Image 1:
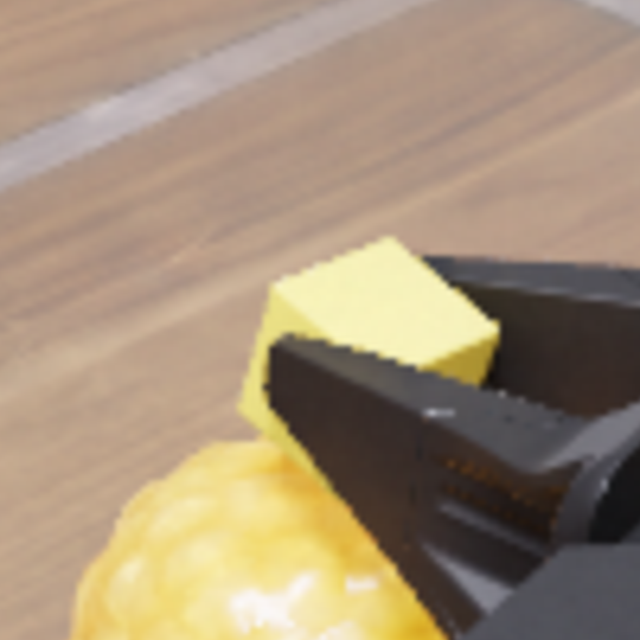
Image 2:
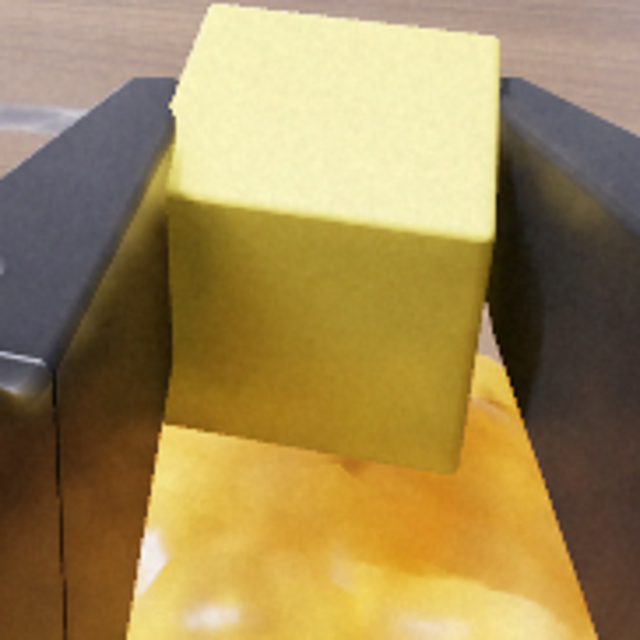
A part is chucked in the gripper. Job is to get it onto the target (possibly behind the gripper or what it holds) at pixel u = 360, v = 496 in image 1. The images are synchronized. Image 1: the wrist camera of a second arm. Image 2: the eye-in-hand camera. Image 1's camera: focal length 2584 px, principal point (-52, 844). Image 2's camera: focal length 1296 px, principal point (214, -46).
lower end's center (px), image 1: (346, 433)
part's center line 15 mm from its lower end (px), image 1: (371, 357)
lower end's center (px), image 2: (319, 335)
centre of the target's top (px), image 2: (333, 467)
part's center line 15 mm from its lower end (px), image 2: (328, 200)
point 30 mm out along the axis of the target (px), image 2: (348, 157)
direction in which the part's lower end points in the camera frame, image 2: [-0.01, 0.86, 0.50]
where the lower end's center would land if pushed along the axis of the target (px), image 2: (314, 442)
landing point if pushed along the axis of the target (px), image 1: (339, 493)
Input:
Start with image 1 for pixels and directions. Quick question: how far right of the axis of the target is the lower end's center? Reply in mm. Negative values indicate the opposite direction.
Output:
-3
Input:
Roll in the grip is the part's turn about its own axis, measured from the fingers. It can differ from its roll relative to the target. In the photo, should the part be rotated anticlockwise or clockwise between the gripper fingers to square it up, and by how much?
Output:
It should be rotated 12° anticlockwise between the fingers.
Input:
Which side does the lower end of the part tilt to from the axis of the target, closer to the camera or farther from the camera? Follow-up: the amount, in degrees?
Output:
6° farther
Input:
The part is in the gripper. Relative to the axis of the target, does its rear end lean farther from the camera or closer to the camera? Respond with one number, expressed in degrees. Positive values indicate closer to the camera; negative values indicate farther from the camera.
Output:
6
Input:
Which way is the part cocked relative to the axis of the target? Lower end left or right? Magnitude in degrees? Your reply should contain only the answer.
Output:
9° left
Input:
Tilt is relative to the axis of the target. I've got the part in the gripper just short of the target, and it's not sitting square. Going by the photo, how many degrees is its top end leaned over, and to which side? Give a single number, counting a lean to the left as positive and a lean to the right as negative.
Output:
-9°
